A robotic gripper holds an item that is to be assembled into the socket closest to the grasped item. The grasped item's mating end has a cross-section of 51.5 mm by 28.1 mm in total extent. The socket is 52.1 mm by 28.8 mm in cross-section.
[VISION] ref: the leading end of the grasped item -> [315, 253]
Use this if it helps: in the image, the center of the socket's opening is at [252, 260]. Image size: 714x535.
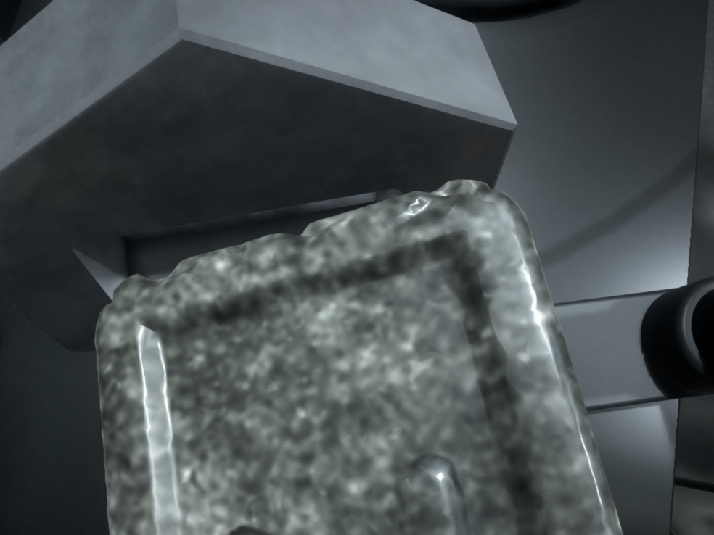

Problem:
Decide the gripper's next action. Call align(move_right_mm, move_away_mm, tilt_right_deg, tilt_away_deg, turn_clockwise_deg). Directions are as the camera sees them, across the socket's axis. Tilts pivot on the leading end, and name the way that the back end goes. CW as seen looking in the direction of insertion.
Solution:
align(-9.4, 21.1, -1, -9, 17)

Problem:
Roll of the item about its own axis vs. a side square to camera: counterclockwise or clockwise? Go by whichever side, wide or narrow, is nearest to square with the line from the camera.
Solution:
Counterclockwise
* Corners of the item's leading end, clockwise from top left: [105, 273], [471, 157], [483, 237], [214, 315]
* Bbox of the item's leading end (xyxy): [105, 157, 483, 315]
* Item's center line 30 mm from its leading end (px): [363, 488]
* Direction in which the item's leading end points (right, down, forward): [-0.20, -0.93, 0.30]
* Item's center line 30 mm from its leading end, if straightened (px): [362, 486]
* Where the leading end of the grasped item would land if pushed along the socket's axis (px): [300, 178]
